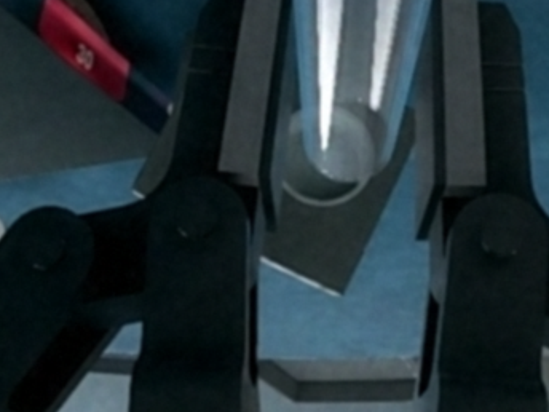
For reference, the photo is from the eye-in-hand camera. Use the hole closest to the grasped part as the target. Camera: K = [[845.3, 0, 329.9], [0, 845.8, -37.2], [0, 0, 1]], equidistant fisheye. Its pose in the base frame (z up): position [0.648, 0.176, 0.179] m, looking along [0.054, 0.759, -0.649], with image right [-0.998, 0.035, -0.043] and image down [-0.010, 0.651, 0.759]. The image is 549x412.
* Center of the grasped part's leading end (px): (348, 139)
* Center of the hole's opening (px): (323, 154)
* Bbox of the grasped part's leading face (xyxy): [304, 98, 393, 183]
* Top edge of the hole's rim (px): (323, 109)
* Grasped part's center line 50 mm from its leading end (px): (357, 48)
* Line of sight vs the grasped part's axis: 17.6 degrees
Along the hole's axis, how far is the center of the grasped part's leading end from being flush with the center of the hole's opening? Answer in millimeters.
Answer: Can't tell exactly when looking along the axis: probably 0 to 13 mm. A look from the side would help.
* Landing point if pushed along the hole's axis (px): (346, 146)
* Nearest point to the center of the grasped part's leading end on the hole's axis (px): (324, 149)
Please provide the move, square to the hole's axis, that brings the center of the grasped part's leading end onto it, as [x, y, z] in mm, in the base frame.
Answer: [5.2, 0.2, 2.3]
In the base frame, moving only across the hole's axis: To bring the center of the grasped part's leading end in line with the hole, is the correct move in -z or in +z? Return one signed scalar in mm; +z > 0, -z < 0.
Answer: 2.3
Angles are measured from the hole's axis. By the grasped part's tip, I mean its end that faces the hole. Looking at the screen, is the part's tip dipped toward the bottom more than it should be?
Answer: Yes
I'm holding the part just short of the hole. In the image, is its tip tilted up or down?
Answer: Down
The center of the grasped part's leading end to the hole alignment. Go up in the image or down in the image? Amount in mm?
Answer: Down, 2.1 mm
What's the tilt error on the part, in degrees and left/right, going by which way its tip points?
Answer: 2.8° right
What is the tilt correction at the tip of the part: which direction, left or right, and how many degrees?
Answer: Left, 2.8°
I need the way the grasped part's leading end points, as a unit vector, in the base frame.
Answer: [0.05, 0.98, -0.19]
